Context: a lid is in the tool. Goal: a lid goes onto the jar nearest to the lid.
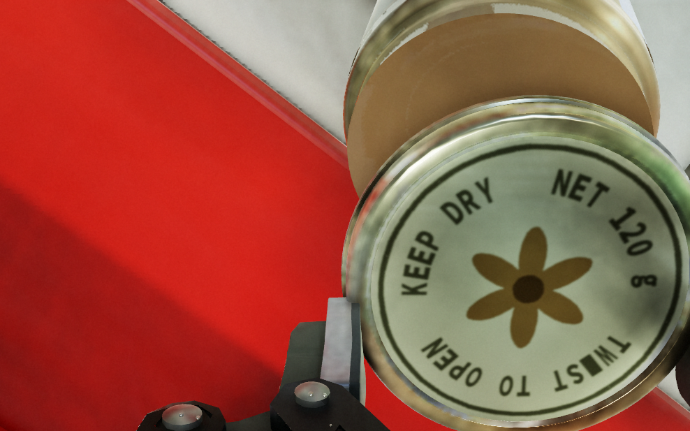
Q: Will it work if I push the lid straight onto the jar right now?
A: No. Tilt the lid's back end 10.1° left and 12.7° away from the camera, pivoting on its leading end. Shift the lid 5.3 mm left and 13.1 mm toward the camera. Then guide it straight on.

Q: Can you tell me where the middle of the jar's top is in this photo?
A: (494, 158)

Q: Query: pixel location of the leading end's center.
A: (520, 271)

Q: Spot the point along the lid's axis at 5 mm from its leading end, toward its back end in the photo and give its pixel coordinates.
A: (525, 282)

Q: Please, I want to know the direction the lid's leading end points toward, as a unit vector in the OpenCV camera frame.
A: [0.03, -0.36, 0.93]

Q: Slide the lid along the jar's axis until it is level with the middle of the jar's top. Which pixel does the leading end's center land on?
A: (518, 207)
